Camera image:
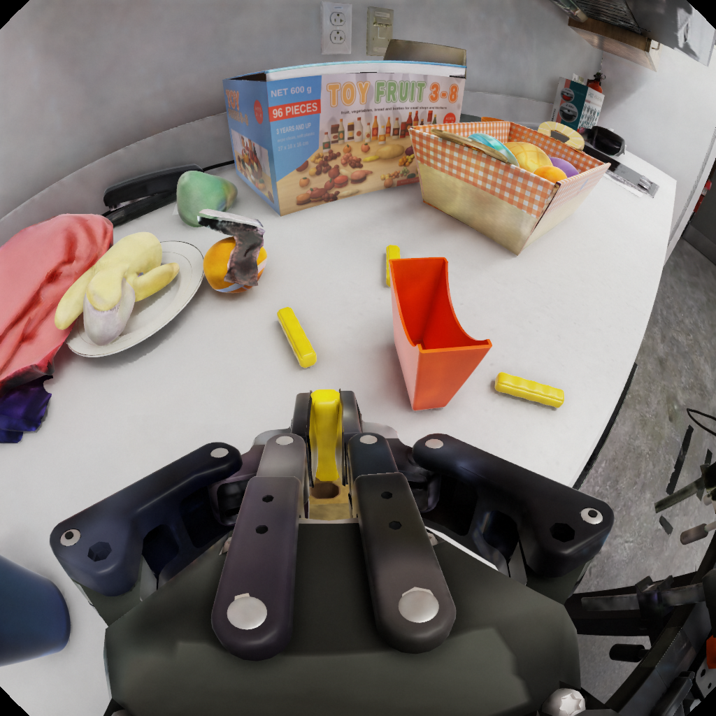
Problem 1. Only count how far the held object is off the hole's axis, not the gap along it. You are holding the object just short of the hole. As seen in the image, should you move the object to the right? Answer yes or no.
No
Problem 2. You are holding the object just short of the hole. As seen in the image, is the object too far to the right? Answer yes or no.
Yes
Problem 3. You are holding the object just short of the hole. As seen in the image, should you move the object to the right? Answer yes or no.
No
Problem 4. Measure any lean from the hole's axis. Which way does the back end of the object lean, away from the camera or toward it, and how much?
Toward the camera, 18 degrees.
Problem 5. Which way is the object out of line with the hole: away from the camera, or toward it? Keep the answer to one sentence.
It is out of line away from the camera.
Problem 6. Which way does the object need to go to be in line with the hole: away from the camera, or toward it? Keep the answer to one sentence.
It needs to go toward the camera.
